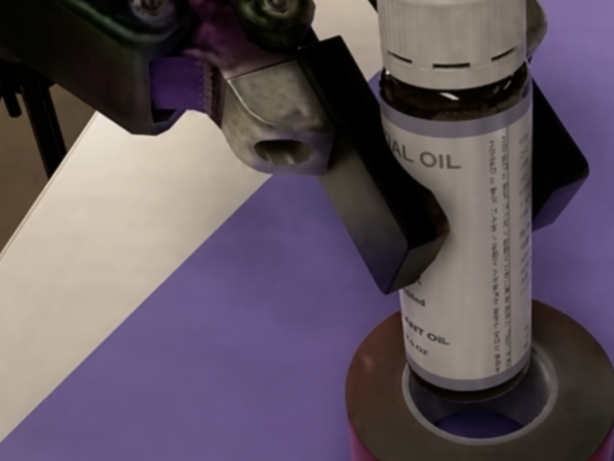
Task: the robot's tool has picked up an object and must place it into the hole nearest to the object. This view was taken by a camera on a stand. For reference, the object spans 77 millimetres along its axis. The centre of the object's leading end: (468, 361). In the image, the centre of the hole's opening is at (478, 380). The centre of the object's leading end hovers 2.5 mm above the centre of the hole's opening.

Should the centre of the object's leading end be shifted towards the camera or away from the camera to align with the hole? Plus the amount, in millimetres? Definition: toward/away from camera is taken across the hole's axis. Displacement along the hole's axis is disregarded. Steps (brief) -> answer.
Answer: Lower end at (468, 361), hole at (478, 380)
Gap along the axis ≈ 2.5 mm
Pushed straight in, it lands at (468, 370)
Its miss has a component of 10.8 px away from the camera
Scale that way ≈ 3.96 px/mm
Offset = 10.8 / 3.96 = 2.7 mm
Answer: Towards, 2.7 mm
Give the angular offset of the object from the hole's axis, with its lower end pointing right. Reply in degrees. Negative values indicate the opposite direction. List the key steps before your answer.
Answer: Lower end at (468, 361)
50 mm back along its center line: (457, 133)
If it were straight, that would be at (470, 143)
The difference has a component of 13.5 px left
At about 6.35 px/mm, that's 13.5 / 6.35 = 2.1 mm
Its rear end leans asin(2.1 / 50) = 2° that way, so its lower end points right
Answer: 2
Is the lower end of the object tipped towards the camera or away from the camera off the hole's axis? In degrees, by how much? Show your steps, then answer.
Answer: Lower end at (468, 361)
50 mm back along its center line: (457, 133)
If it were straight, that would be at (470, 143)
The difference has a component of 11.2 px away from the camera
At about 3.65 px/mm, that's 11.2 / 3.65 = 3.1 mm
Its rear end leans asin(3.1 / 50) = 4° that way, so its lower end points towards the camera
Answer: Towards, 4 deg
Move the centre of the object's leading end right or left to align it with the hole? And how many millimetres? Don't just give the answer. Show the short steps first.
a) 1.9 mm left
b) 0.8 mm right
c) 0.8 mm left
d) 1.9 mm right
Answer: Lower end at (468, 361), hole at (478, 380)
Gap along the axis ≈ 2.5 mm
Pushed straight in, it lands at (468, 370)
Its miss has a component of 9.9 px left
Scale that way ≈ 5.25 px/mm
Offset = 9.9 / 5.25 = 1.9 mm
Answer: d
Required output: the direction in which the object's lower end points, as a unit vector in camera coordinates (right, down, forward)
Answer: [0.04, 0.79, 0.62]
